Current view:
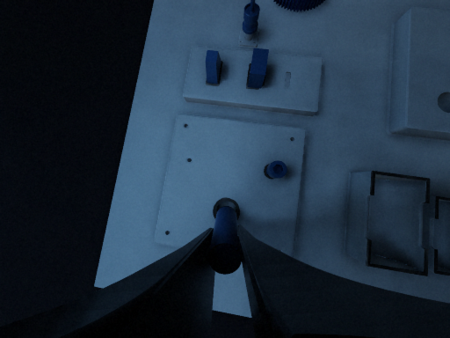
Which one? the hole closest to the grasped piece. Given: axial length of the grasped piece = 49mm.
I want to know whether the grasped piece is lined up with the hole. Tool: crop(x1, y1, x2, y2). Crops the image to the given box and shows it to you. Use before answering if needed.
crop(190, 180, 290, 280)
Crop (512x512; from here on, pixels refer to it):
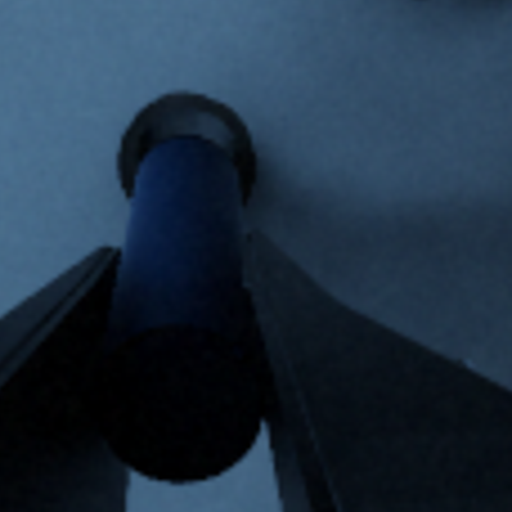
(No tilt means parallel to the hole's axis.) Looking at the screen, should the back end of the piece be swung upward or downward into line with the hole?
upward
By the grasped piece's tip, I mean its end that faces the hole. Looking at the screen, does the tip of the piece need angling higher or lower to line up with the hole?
Lower
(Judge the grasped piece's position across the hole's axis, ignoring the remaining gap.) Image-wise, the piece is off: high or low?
Low
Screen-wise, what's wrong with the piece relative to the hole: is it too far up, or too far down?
It's too far down on the screen.
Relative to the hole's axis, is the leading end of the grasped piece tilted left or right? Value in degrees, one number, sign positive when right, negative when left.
-1
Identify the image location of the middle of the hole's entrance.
(187, 164)
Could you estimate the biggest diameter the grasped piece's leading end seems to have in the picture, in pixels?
102
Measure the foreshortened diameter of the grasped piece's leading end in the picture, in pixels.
97
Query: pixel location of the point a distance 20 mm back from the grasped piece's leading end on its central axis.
(184, 247)
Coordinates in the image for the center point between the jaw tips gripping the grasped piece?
(178, 265)
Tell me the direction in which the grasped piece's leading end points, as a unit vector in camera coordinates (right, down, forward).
[0.03, -0.11, 0.99]
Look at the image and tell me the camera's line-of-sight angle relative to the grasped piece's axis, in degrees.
24
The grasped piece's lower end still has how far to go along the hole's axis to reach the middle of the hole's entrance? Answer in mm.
Hard to tell from nearly end-on: about 0 to 12 mm. A side view would settle it.
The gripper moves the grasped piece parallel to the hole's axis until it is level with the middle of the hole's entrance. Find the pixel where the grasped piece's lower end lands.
(188, 179)
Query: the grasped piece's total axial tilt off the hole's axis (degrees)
12
